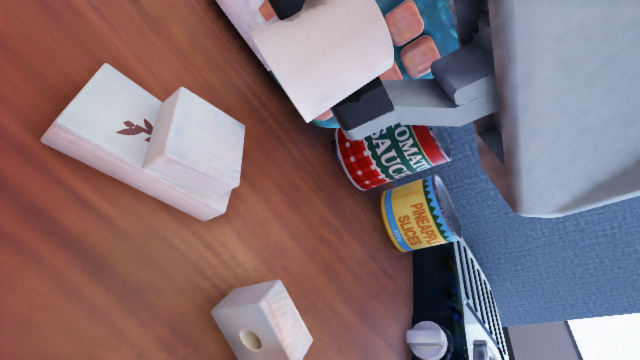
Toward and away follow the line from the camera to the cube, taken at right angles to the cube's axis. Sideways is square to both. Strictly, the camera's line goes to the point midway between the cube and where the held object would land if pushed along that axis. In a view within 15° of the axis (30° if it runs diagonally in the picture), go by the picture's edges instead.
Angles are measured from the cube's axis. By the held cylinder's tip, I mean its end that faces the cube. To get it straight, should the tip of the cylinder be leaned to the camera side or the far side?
Lean it 27.6° to the far side.
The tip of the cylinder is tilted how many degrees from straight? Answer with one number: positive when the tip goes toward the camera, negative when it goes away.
+27.6°
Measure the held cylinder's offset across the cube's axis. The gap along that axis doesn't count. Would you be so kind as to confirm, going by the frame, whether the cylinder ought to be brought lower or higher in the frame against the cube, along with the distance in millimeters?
Lower, 3 mm
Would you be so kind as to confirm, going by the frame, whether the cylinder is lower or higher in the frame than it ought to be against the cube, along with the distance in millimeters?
Higher, 3 mm
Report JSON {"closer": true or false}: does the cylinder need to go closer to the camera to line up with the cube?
{"closer": false}
